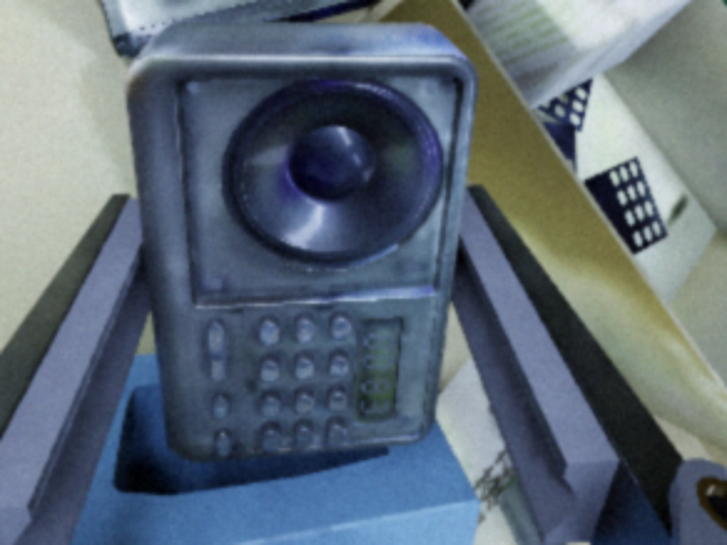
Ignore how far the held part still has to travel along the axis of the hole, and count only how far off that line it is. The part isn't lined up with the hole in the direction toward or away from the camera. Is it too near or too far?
Too far
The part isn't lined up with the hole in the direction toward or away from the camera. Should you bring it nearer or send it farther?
Nearer
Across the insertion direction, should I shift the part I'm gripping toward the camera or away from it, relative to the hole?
I should shift it toward the camera.
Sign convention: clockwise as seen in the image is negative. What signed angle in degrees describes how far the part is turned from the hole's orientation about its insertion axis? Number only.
-9
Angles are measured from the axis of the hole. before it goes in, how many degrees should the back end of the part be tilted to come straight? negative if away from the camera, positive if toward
-12°
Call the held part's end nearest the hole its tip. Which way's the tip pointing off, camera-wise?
Away from the camera.
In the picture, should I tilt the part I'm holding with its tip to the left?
Yes
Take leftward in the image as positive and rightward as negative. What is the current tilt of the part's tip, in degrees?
-6°
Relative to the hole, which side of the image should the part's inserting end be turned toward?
Left
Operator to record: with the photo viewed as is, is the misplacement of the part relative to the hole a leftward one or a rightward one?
Rightward
